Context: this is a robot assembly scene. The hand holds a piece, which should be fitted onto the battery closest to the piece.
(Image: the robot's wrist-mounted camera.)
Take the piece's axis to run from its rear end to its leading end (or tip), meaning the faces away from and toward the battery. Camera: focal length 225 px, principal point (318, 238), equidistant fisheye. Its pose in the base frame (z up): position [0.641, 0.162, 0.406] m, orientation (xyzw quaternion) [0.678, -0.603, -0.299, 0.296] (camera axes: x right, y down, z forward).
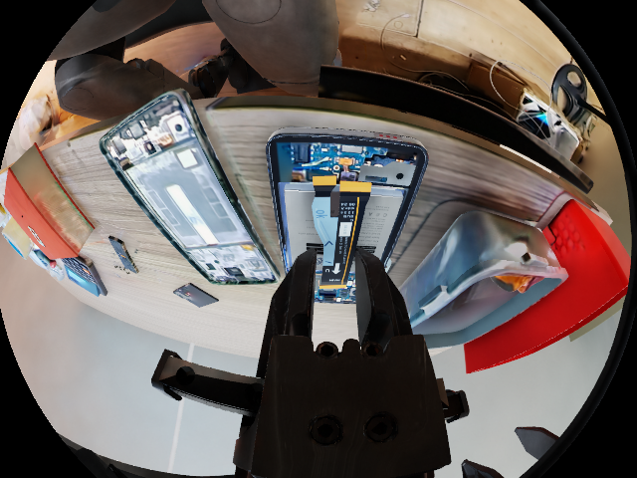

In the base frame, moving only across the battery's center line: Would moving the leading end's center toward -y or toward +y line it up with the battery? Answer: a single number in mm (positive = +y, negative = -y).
-1
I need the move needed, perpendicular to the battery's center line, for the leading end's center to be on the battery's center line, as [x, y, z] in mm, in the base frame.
[-4.3, -0.9, 0.0]
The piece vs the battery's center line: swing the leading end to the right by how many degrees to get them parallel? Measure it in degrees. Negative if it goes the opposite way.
1
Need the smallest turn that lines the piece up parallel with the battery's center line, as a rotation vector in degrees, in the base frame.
[-1, 0, 0]
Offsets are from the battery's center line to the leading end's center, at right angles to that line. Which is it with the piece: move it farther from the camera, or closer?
Move it farther from the camera, 4 mm.
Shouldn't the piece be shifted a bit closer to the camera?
No
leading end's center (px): (339, 248)
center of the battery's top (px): (339, 238)
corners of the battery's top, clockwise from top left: (282, 189), (404, 196), (376, 271), (293, 268)
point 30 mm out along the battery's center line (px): (339, 283)
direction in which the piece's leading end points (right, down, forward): [0.02, -0.76, 0.64]
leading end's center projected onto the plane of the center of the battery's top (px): (338, 233)
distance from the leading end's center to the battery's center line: 4 mm
